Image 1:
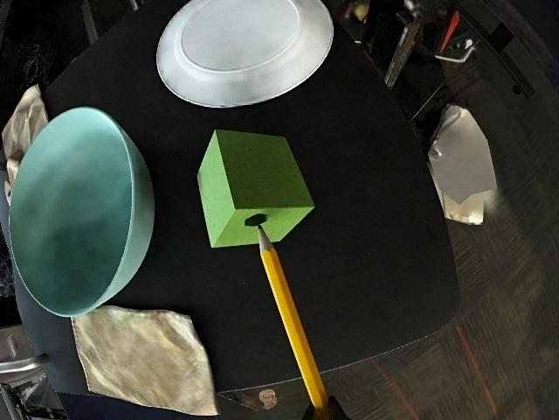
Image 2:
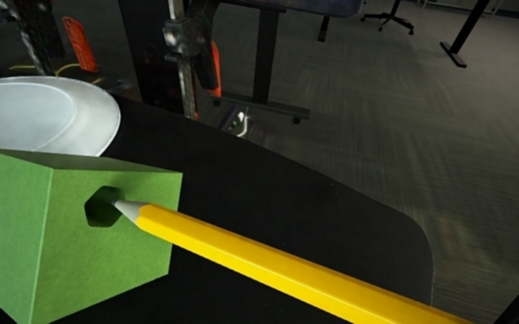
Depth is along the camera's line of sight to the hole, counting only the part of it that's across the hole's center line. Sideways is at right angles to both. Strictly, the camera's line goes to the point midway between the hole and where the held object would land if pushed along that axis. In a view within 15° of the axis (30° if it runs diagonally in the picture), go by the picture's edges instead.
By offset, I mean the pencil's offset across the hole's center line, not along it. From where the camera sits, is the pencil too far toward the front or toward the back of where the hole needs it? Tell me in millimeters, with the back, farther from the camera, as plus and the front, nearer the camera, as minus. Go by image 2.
-1.7 mm
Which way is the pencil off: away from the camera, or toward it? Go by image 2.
toward
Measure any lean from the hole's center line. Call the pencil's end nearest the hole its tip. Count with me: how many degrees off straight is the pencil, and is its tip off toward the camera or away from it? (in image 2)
4.9 degrees, toward the camera.
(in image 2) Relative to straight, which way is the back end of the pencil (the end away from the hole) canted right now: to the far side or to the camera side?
Far side
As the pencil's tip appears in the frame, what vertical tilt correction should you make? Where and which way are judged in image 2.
Tip tilted down
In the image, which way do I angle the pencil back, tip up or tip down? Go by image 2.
Tip down
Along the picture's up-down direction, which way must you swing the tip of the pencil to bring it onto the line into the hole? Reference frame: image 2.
Downward
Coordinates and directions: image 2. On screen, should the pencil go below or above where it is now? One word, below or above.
below
